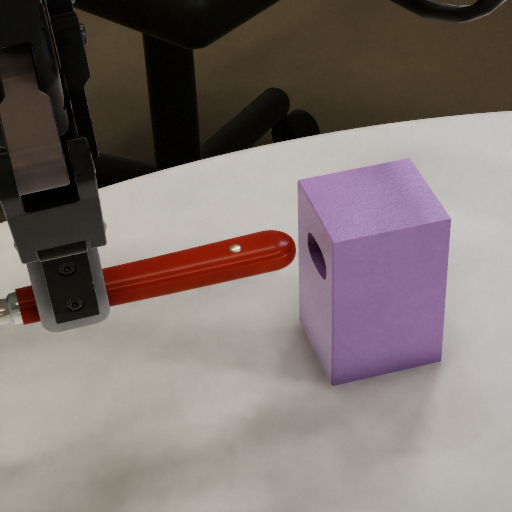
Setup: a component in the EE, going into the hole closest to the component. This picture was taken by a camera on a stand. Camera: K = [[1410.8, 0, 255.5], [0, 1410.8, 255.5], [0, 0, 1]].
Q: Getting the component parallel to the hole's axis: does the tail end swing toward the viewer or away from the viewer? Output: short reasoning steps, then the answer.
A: If it were straight, the component would be seen about 77° from end-on
It's seen about 79° from end-on
Its tail end leans 79 - 77 = 2° away from the viewer, so its leading end points toward the viewer
=> Toward

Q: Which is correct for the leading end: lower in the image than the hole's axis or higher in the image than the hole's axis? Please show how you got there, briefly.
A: Leading end at [294, 244], hole at [316, 255]
Gap along the axis ≈ 7.1 mm
Pushed straight in, it lands at [315, 240]
Its miss has a component of 15.5 px toward the top of the picture
Scale that way ≈ 3.02 px/mm
Offset = 15.5 / 3.02 = 5.1 mm
=> Higher

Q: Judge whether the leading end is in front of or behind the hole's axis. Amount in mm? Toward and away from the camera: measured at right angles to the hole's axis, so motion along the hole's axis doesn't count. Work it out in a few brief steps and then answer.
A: Leading end at [294, 244], hole at [316, 255]
Gap along the axis ≈ 7.1 mm
Pushed straight in, it lands at [315, 240]
Its miss has a component of 1.5 px toward the viewer
Scale that way ≈ 0.75 px/mm
Offset = 1.5 / 0.75 = 2.0 mm
=> In front, 2.0 mm

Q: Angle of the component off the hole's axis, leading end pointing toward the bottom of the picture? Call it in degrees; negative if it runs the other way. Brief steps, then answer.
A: Leading end at [294, 244]
50 mm back along its center line: [147, 282]
If it were straight, that would be at [146, 275]
The difference has a component of 7.1 px toward the bottom of the picture
At about 3.1 px/mm, that's 7.1 / 3.1 = 2.3 mm
Its tail end leans asin(2.3 / 50) = 3° that way, so its leading end points toward the top of the picture
=> -3
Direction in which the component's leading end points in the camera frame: [0.96, -0.24, 0.15]
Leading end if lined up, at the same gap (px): [296, 260]
